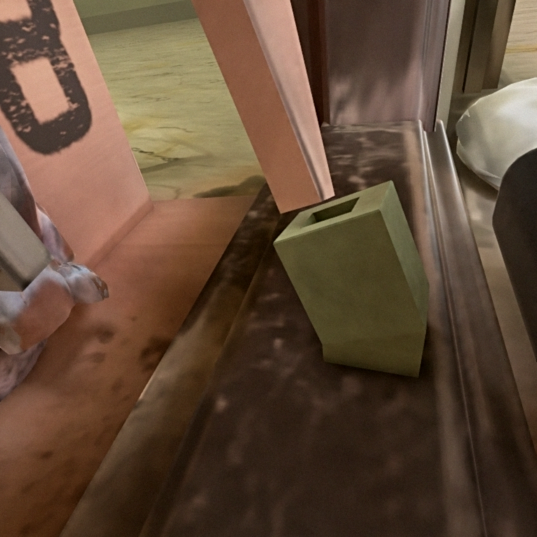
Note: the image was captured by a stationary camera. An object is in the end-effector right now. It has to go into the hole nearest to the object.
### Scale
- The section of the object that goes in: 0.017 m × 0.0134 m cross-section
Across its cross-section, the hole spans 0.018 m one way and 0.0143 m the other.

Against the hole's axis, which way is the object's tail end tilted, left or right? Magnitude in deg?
Right, 6 deg

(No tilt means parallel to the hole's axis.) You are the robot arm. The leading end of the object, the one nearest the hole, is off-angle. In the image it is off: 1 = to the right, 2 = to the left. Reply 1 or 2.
2

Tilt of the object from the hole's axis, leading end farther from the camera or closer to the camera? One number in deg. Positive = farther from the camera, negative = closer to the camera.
-9

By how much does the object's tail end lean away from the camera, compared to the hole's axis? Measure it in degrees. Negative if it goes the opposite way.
9

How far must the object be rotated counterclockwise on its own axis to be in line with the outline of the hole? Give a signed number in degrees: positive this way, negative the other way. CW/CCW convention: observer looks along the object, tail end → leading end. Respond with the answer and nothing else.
14

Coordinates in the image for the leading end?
[306, 204]

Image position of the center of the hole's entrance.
[330, 212]

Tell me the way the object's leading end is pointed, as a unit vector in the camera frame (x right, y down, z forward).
[0.32, 0.93, 0.18]

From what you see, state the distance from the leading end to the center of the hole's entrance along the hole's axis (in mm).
5.5 mm

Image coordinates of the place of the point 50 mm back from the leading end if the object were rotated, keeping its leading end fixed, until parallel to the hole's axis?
[237, 48]

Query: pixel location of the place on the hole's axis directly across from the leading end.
[323, 197]

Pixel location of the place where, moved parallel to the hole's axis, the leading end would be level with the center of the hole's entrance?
[313, 219]
